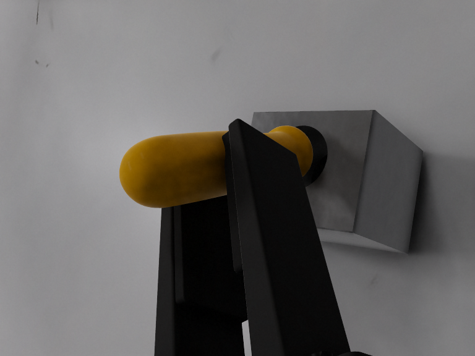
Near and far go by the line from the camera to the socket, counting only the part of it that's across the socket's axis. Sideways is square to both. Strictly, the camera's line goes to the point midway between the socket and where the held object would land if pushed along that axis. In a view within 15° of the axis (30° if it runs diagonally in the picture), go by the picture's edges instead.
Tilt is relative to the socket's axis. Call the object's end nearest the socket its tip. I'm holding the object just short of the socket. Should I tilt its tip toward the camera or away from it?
Toward the camera.
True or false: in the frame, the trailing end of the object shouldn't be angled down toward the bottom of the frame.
True
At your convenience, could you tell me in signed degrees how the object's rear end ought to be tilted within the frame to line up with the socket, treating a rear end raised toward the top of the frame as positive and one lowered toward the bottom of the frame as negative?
+16°
